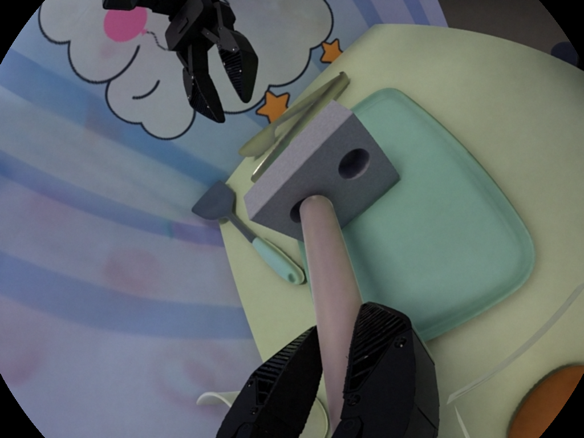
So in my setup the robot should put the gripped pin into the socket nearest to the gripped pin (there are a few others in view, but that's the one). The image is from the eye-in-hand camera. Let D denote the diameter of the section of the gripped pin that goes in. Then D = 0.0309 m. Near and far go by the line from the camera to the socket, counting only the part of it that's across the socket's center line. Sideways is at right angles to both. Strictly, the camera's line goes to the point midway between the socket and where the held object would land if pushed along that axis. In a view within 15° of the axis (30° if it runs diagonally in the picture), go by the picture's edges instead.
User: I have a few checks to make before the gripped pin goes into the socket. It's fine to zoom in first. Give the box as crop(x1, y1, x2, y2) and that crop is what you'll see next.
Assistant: crop(240, 150, 420, 330)
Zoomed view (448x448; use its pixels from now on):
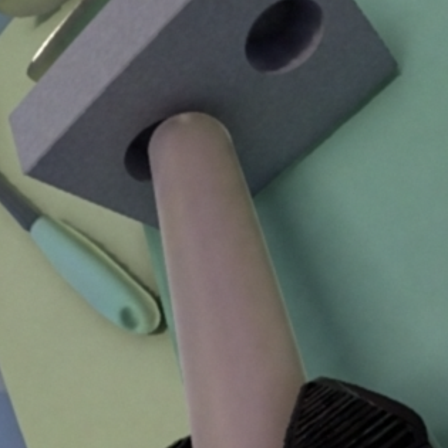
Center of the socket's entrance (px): (166, 152)
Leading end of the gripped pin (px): (189, 143)
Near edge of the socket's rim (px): (150, 124)
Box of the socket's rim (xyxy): [124, 117, 207, 183]
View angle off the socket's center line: 49°
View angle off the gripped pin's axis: 38°
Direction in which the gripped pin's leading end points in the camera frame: [-0.07, -0.64, 0.77]
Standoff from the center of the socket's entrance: 4 mm
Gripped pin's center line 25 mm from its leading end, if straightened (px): (217, 191)
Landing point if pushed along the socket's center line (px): (185, 136)
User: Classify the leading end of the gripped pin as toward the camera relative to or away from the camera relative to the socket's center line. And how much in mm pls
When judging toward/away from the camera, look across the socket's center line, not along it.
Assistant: 3 mm toward
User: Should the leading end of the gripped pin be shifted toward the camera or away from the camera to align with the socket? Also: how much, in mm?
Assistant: 3 mm away
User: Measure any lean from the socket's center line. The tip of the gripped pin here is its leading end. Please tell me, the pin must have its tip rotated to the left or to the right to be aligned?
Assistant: To the left.
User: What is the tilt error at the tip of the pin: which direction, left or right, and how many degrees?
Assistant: Right, 10°
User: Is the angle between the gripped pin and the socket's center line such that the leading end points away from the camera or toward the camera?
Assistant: Away
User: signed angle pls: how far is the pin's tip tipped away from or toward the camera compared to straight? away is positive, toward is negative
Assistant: +12°
